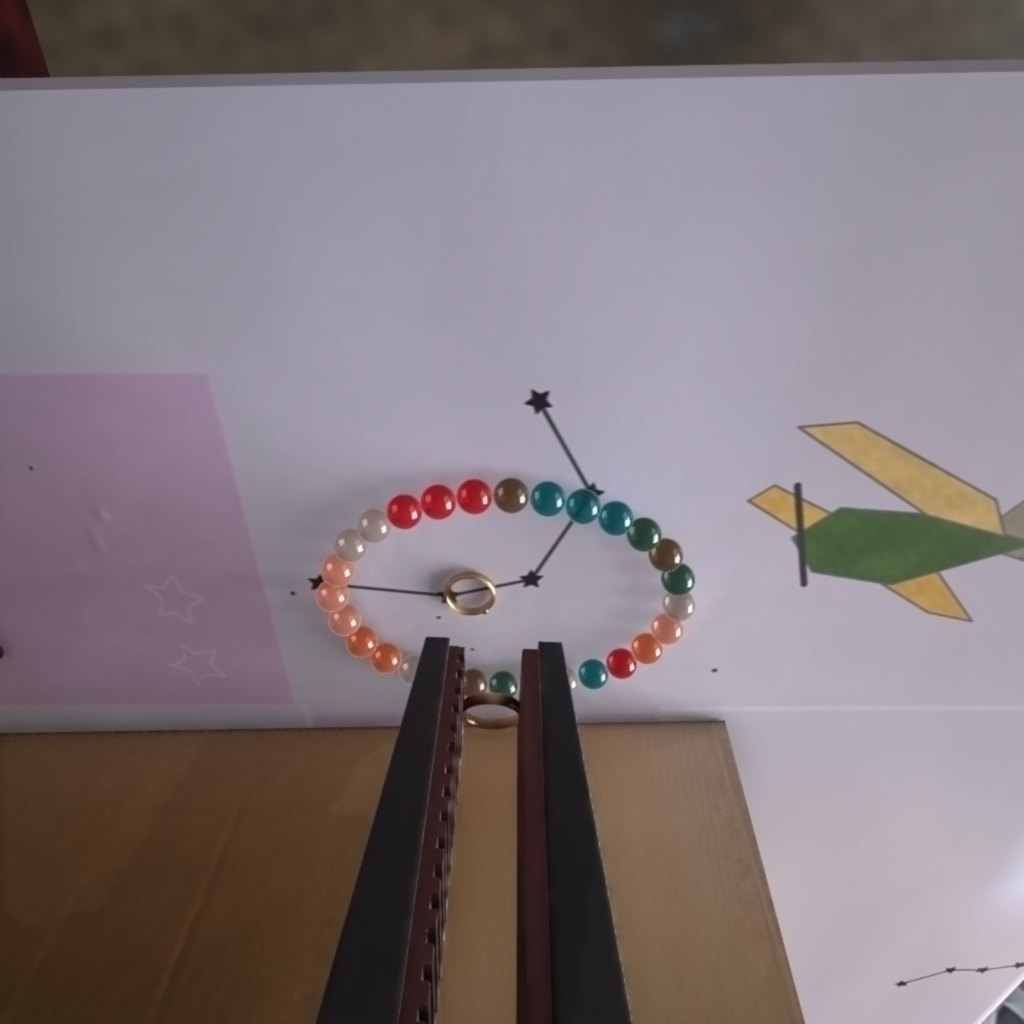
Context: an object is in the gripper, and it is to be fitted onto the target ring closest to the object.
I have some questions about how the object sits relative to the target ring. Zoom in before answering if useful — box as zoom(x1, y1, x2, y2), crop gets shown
zoom(320, 570, 580, 830)
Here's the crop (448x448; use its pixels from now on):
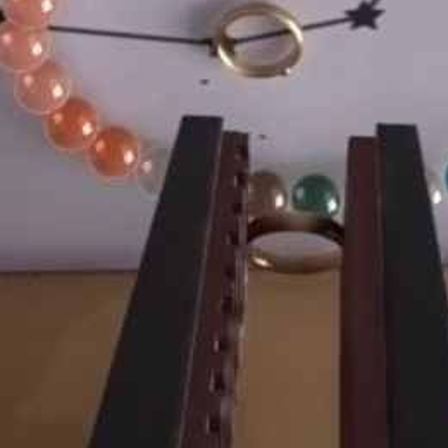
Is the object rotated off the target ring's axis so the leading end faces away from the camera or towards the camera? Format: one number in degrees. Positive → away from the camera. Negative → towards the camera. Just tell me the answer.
-16
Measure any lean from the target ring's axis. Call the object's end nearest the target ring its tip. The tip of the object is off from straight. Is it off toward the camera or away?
toward
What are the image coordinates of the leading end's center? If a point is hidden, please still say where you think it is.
(292, 234)
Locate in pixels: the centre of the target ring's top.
(260, 48)
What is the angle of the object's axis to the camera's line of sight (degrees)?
65°
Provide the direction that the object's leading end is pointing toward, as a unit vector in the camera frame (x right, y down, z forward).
[0.02, -0.75, 0.66]
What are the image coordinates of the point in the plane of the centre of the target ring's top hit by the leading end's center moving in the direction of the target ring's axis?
(298, 50)
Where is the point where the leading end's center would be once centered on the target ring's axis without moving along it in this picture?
(245, 232)
